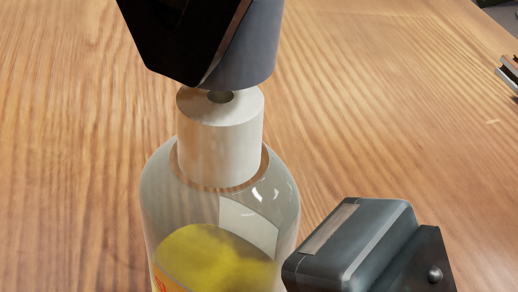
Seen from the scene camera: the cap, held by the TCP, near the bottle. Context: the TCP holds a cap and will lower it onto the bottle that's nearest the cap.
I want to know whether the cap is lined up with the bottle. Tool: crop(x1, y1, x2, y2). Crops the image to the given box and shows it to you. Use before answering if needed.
crop(140, 10, 320, 190)
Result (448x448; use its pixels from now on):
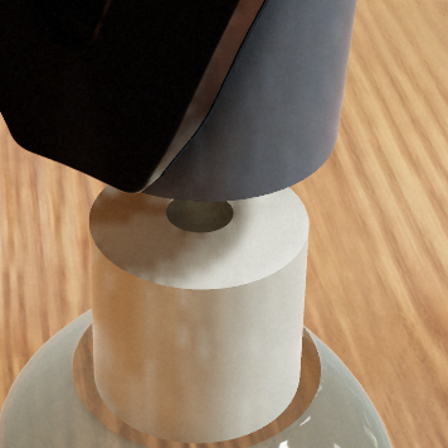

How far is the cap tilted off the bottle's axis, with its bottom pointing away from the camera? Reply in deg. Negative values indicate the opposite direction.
+1

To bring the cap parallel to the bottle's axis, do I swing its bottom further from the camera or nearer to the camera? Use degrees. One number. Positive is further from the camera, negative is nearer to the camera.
-1

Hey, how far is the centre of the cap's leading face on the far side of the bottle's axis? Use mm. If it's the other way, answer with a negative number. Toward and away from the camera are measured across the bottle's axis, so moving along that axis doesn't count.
+0.2

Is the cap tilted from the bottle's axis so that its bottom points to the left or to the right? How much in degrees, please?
Left, 3°

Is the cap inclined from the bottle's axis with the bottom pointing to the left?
Yes

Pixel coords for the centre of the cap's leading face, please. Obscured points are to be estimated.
(195, 113)

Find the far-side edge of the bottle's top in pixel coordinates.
(200, 150)

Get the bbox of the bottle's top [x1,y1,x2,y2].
[88, 151, 310, 283]

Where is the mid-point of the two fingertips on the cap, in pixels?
(188, 74)

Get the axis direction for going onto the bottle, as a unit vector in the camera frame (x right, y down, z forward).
[-0.06, 0.74, 0.67]

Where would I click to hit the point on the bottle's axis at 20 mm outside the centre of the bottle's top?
(201, 62)

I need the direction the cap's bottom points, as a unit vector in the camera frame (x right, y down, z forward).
[-0.11, 0.72, 0.68]

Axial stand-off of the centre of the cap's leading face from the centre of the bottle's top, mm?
13.4 mm

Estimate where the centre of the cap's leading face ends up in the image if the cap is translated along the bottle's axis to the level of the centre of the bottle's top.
(194, 211)

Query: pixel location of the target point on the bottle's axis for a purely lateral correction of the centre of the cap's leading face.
(201, 115)

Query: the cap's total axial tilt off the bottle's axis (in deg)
3°
